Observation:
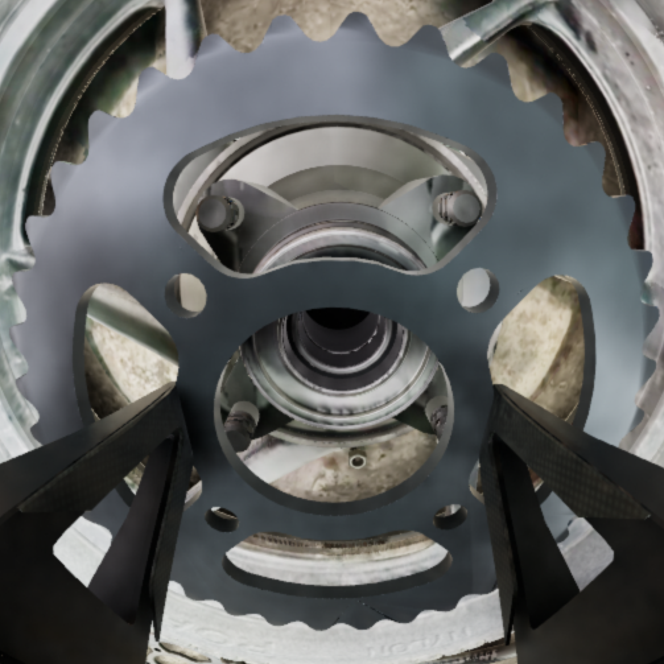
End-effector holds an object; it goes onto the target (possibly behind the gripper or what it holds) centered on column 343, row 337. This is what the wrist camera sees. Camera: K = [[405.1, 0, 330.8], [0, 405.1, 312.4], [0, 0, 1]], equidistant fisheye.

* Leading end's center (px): (333, 415)
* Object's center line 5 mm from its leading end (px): (333, 424)
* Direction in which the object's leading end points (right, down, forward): [0.01, -0.25, 0.97]
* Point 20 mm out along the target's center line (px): (346, 365)
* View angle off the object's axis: 29 degrees
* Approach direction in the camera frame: [-0.01, -0.24, 0.97]
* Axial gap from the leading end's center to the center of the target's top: 7.6 mm
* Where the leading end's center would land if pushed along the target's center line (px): (333, 401)
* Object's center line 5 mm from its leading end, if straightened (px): (334, 424)
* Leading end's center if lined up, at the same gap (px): (344, 346)

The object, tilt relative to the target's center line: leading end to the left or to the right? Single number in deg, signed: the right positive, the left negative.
1

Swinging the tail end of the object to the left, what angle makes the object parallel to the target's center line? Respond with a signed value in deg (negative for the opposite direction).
-1

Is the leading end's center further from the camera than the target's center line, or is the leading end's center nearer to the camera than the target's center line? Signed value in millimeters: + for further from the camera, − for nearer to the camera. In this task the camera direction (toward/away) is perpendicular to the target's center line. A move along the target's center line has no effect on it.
18.2

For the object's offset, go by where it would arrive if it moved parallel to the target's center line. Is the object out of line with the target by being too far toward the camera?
No
